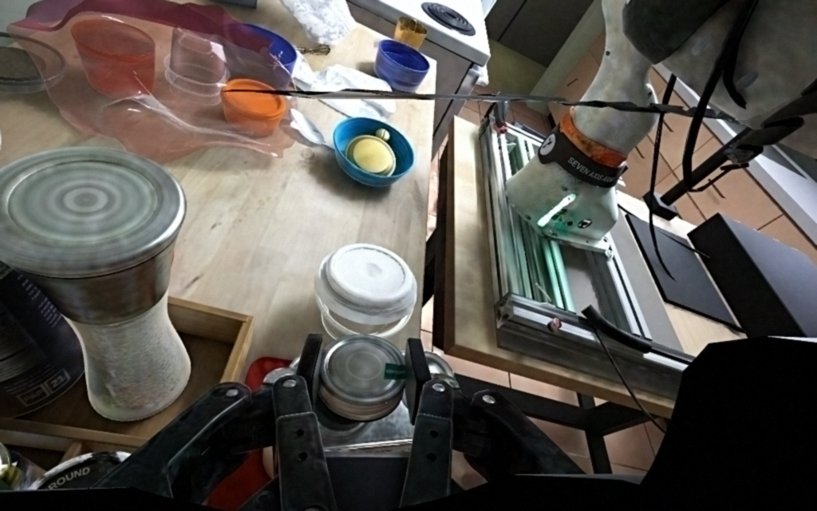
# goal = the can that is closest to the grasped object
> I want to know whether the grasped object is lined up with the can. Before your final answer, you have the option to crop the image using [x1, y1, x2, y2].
[220, 270, 450, 500]
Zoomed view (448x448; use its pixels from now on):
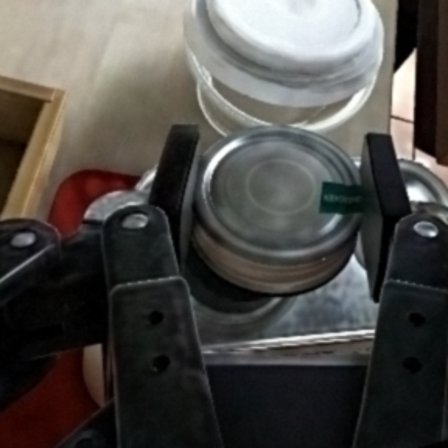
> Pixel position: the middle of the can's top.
(243, 235)
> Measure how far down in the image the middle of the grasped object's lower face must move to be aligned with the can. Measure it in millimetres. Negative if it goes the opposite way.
-10.6
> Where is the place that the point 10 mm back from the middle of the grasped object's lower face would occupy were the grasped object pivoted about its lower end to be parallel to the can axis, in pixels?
(286, 206)
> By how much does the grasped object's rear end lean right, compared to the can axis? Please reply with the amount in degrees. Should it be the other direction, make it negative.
-11
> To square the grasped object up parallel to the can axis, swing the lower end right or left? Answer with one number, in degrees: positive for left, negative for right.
11
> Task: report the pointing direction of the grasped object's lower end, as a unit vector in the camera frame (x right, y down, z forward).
[-0.19, 0.84, 0.50]
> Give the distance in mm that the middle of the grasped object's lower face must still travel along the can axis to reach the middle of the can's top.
40.8 mm
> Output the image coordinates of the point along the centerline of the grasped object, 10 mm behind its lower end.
(279, 193)
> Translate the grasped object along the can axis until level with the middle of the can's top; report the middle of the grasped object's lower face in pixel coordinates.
(232, 270)
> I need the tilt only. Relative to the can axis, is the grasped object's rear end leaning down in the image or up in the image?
Up
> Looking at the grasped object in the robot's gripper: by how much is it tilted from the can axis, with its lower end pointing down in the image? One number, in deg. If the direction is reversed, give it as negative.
19
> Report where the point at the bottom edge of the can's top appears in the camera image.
(236, 302)
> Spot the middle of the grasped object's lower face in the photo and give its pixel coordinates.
(274, 221)
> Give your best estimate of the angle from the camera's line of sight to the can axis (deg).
24°
